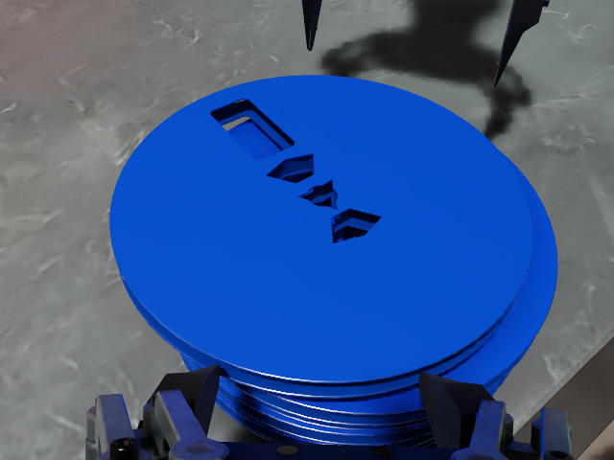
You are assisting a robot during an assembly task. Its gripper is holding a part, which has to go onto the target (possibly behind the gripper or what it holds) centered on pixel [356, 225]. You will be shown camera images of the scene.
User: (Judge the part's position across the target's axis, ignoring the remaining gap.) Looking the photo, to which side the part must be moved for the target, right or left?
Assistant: Right

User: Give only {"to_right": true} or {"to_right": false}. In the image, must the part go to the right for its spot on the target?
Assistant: {"to_right": true}

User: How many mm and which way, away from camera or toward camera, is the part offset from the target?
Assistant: 1.9 mm toward the camera.

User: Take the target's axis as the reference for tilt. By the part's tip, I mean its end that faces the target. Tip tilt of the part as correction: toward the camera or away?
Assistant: As correction, the tip should be tilted 4° away from the camera.
